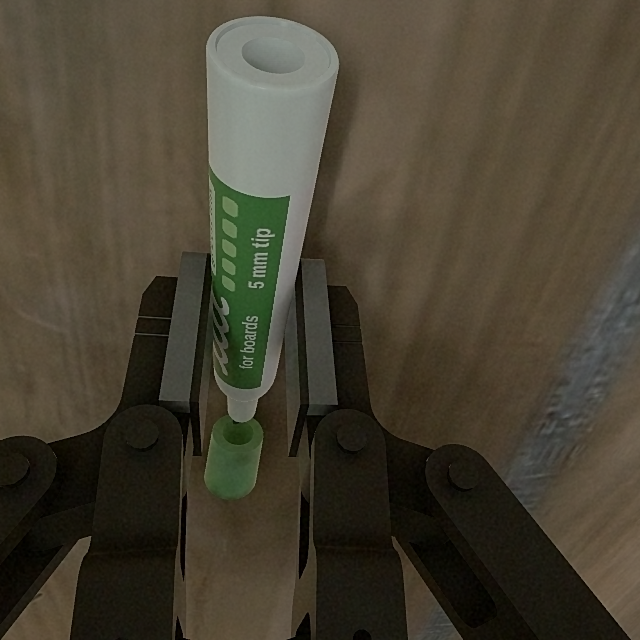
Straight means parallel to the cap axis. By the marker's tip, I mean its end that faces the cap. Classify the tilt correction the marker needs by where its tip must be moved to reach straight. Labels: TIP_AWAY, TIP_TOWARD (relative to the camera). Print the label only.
TIP_TOWARD
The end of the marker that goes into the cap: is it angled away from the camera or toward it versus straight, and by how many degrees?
Away from the camera, 16°
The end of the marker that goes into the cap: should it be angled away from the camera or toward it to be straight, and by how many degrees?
Toward the camera, 16°
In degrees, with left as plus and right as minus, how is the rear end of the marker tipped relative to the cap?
+2°
